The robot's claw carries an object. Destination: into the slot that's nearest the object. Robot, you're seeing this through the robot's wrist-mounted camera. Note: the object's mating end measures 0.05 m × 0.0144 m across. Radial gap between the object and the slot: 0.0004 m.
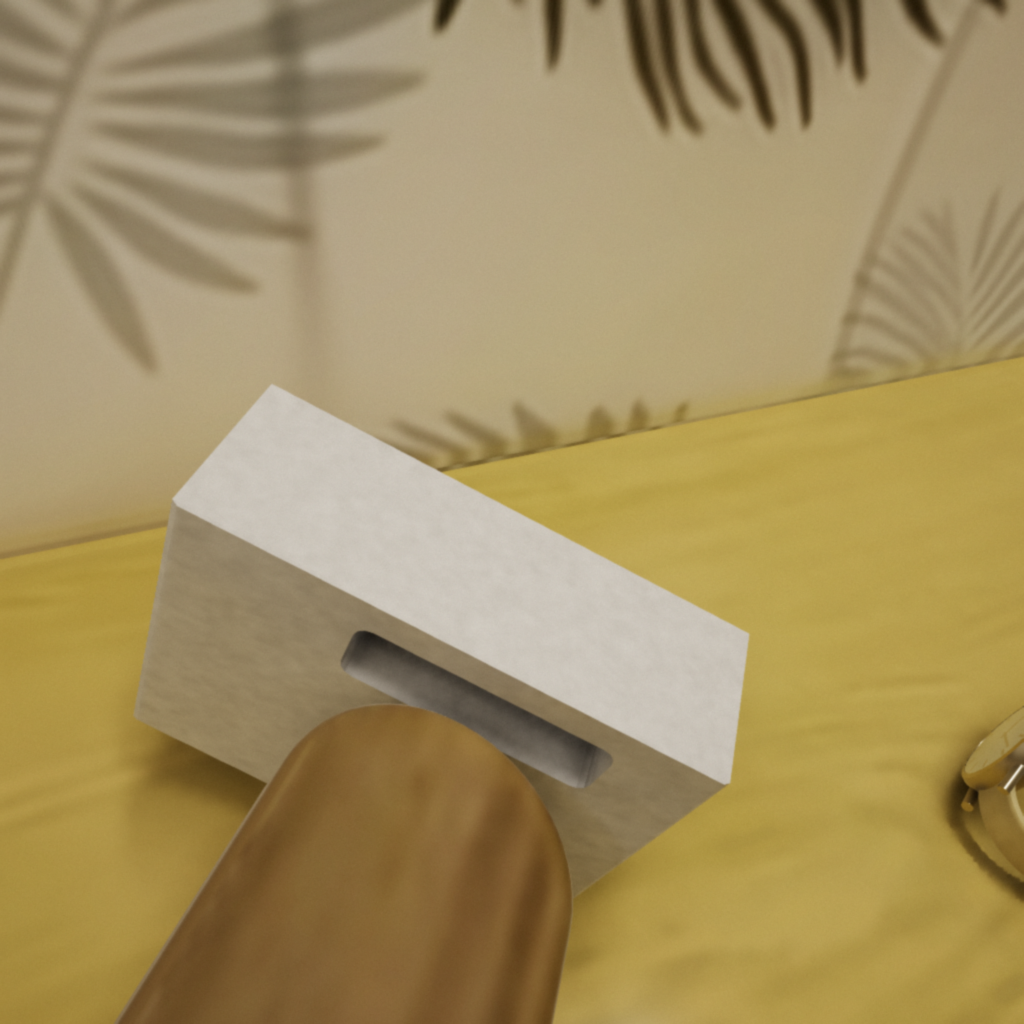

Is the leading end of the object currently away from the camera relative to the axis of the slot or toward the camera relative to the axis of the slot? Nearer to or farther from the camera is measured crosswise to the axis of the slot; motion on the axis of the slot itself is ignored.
away
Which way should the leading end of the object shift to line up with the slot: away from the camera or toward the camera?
toward
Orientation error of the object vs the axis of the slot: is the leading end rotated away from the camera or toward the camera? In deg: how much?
away, 14°
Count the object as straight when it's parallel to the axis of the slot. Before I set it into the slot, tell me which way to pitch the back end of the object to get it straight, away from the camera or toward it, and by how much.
Away from the camera by 14°
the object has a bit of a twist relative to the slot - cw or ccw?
cw
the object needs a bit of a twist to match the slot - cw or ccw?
ccw
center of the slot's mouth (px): (474, 712)
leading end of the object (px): (460, 750)
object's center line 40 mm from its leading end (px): (380, 951)
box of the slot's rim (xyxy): [336, 625, 619, 792]
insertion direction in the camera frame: [0.28, -0.64, 0.71]
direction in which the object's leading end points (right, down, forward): [0.22, -0.45, 0.86]
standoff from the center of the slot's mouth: 7 mm
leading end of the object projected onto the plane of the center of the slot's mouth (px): (472, 718)
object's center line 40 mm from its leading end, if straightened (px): (369, 984)
